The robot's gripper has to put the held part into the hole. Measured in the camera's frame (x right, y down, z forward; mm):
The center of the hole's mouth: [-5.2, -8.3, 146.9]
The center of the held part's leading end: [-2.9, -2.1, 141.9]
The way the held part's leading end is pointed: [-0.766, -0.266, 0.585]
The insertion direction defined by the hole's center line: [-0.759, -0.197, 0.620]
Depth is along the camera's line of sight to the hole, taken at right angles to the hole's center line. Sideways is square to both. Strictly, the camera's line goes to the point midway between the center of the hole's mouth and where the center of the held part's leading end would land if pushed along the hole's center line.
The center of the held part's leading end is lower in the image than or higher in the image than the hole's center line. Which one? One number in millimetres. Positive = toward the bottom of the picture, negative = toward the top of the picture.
5.4
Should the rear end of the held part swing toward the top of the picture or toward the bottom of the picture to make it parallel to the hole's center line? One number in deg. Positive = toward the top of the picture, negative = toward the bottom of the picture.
4
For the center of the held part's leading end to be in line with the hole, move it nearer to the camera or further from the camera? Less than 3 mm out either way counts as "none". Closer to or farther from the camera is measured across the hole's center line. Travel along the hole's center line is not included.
none
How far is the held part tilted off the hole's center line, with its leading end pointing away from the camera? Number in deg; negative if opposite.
-2
